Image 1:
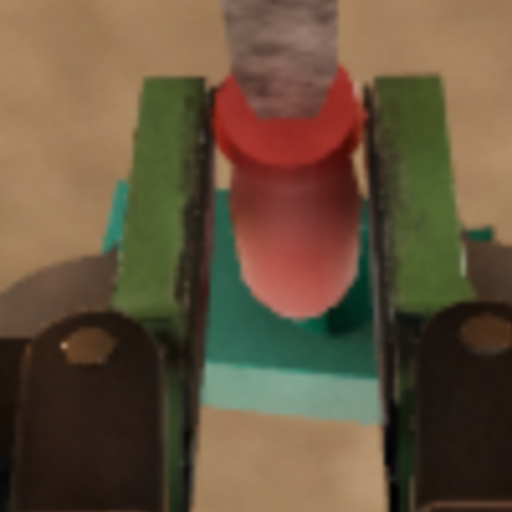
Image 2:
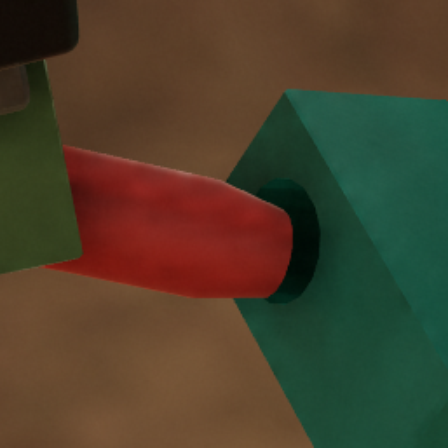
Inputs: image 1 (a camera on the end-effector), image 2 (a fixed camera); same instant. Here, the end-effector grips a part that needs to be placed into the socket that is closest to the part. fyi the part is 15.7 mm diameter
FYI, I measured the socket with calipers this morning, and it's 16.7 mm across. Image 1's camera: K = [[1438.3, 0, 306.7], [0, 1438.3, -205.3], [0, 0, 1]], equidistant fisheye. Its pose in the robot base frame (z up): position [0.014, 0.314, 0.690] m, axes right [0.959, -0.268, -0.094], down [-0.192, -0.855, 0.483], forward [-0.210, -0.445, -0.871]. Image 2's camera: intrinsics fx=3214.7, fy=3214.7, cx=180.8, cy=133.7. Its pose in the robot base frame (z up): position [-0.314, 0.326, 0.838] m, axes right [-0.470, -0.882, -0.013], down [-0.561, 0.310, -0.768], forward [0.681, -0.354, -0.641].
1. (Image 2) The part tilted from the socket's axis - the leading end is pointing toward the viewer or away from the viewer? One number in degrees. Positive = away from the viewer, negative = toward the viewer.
-12
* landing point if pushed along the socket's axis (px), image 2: (296, 254)
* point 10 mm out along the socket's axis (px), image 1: (315, 259)
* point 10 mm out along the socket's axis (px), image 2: (220, 239)
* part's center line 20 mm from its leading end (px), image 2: (134, 224)
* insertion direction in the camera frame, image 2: [0.80, 0.05, 0.59]
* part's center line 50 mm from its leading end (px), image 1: (290, 146)
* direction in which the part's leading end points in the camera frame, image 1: [0.02, 0.59, 0.81]
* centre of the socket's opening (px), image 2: (280, 241)

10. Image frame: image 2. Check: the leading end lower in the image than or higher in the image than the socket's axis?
lower

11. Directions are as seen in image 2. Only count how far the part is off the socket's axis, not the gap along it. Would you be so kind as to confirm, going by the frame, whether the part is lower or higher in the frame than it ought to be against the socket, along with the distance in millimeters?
Lower, 1.6 mm
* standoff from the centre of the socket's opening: 4.2 mm
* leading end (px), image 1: (300, 278)
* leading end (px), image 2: (271, 253)

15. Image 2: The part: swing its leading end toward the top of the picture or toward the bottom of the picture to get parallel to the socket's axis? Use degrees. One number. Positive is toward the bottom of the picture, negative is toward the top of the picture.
-9

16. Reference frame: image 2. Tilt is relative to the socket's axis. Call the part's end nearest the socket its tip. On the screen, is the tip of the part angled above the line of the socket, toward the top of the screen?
No
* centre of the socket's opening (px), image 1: (335, 279)
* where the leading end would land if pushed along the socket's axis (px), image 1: (309, 286)

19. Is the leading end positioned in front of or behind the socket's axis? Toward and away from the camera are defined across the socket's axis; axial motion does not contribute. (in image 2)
in front

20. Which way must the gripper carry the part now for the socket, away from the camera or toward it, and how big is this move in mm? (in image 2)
Away from the camera, 3.6 mm.
